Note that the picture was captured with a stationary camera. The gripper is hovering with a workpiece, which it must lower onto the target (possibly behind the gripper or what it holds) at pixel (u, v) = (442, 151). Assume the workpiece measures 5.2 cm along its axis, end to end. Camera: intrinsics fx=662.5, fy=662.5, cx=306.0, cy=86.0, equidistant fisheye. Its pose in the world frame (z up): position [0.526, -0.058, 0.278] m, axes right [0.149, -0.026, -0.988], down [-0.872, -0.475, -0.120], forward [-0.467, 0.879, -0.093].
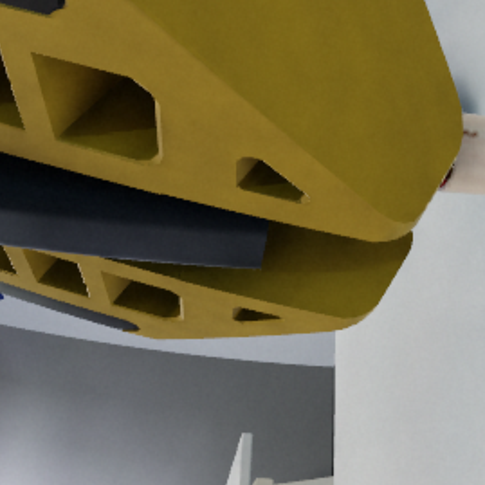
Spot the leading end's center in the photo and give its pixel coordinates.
[265, 186]
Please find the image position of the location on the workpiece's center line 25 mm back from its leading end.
[32, 167]
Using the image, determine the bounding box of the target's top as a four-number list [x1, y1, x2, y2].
[430, 111, 456, 191]
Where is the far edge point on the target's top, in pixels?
[430, 151]
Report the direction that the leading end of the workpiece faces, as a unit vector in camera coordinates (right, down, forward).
[0.99, 0.08, 0.11]
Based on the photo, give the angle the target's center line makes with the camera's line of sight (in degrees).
72.3°
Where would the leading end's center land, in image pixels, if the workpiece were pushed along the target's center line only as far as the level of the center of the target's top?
[444, 203]
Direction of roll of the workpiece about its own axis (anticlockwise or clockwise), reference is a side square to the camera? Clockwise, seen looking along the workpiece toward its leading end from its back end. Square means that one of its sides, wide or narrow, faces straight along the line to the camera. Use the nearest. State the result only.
Anticlockwise
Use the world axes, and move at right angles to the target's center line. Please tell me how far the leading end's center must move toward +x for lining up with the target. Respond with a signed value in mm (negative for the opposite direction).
3
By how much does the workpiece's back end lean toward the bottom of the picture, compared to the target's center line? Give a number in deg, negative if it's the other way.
2.6
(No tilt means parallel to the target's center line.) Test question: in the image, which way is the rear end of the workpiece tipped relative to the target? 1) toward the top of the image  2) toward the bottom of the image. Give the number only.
2
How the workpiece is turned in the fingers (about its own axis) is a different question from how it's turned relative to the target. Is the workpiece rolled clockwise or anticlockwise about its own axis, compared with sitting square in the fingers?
Clockwise
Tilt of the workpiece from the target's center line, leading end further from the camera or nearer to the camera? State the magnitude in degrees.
Further, 0.5°
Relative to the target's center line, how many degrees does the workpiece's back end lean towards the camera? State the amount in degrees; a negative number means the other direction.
0.5
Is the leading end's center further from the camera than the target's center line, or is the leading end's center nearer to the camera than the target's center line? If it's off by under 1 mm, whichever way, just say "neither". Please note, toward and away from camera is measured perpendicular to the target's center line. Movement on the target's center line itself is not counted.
Nearer
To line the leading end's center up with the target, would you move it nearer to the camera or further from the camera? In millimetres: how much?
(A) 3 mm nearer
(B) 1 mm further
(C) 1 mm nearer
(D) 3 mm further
D
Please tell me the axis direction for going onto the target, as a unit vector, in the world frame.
[0.00, 0.00, -1.00]
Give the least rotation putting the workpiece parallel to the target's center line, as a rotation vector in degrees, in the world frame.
[-2, 2, 0]
